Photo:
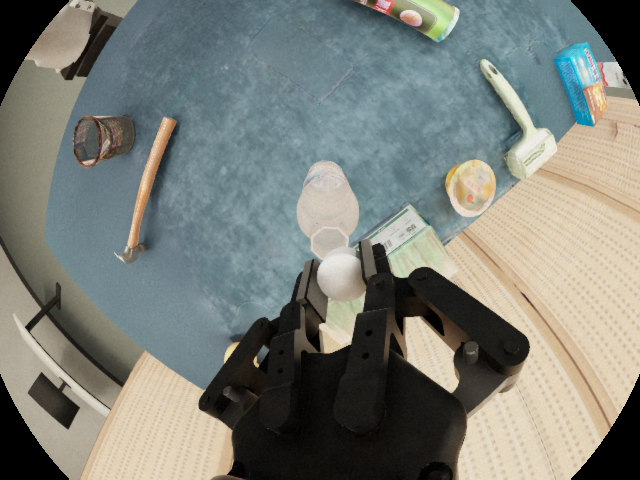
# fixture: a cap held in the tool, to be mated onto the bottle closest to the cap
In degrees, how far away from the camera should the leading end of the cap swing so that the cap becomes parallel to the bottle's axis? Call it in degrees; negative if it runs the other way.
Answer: -12
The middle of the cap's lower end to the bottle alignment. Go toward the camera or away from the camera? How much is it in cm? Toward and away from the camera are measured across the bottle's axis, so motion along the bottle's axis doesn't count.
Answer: Toward, 1.54 cm
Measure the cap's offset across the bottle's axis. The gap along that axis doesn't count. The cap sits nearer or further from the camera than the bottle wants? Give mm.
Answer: Further, 15.4 mm.
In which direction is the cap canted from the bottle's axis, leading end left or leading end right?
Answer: Right
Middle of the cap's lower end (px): (345, 270)
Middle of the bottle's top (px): (329, 244)
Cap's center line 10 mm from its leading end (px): (343, 276)
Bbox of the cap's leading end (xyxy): [321, 246, 369, 292]
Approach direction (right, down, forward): [0.01, -0.43, 0.90]
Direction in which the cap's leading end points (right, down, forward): [0.22, -0.25, 0.94]
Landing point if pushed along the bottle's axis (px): (344, 263)
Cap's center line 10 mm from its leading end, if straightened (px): (346, 279)
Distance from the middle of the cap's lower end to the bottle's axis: 1.73 cm
